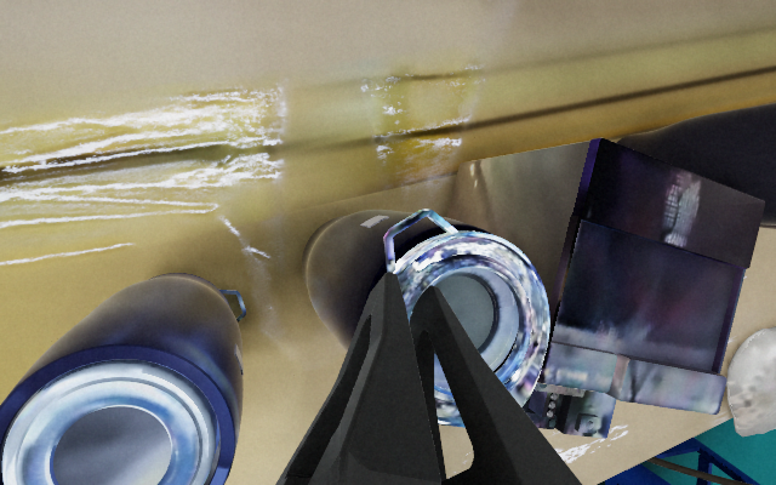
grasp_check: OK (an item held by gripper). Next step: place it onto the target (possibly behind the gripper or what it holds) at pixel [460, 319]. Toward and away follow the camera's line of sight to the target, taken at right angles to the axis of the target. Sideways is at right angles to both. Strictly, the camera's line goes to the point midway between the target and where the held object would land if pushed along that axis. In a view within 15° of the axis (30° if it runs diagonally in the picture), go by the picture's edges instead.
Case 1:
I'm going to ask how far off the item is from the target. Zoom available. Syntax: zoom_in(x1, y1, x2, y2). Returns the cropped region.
zoom_in(270, 105, 650, 485)
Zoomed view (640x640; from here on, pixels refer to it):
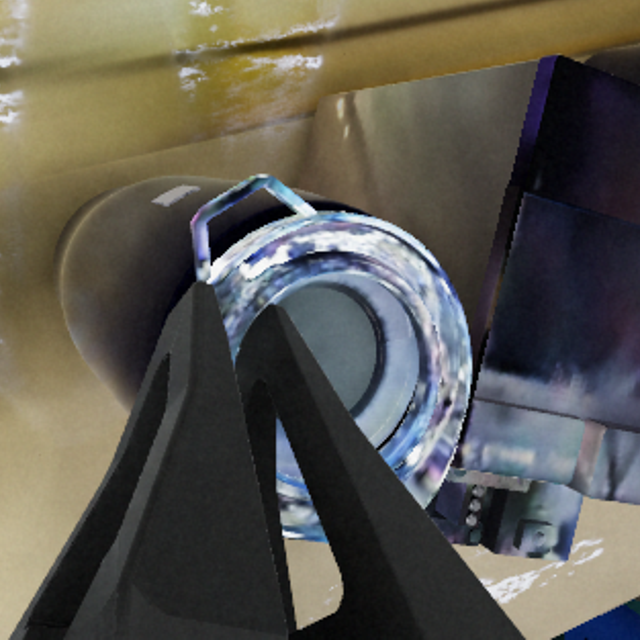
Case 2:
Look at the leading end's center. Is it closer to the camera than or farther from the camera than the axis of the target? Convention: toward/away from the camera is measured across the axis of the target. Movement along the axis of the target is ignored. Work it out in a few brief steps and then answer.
Leading end at [314, 366], target at [321, 360]
Gap along the axis ≈ 8.1 mm
Pushed straight on, it lands at [298, 358]
Its miss has a component of 21.2 px closer to the camera
Scale that way ≈ 3.86 px/mm
Offset = 21.2 / 3.86 = 5.5 mm
Final answer: closer
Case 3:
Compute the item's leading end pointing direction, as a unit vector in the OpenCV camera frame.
[-0.30, -0.10, 0.95]
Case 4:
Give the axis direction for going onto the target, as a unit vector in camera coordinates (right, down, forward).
[-0.32, -0.08, 0.95]
